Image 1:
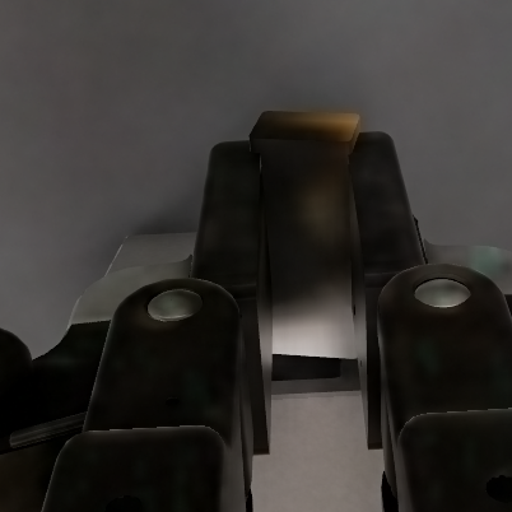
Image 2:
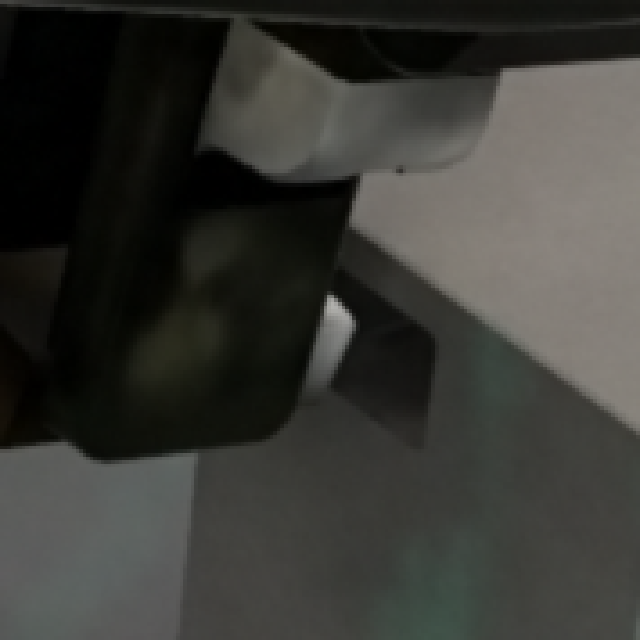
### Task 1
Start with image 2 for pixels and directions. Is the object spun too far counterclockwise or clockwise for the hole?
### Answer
Clockwise
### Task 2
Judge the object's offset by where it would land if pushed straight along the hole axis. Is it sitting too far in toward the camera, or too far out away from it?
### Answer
Too far out away from it
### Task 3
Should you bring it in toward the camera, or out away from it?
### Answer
In toward the camera
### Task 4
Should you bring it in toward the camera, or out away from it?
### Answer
In toward the camera
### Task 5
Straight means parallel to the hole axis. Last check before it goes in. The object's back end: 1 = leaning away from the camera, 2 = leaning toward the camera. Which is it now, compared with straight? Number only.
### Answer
2
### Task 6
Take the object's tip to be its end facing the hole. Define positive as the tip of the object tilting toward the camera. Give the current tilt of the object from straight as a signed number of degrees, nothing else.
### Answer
-7
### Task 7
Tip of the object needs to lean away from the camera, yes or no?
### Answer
No
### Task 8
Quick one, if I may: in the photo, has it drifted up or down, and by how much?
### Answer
Up, 4.7 mm
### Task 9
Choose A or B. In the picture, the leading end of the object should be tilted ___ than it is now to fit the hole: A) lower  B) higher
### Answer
B
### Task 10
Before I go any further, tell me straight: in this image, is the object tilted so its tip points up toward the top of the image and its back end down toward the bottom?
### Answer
No
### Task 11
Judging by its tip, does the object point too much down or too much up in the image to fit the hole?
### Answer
down
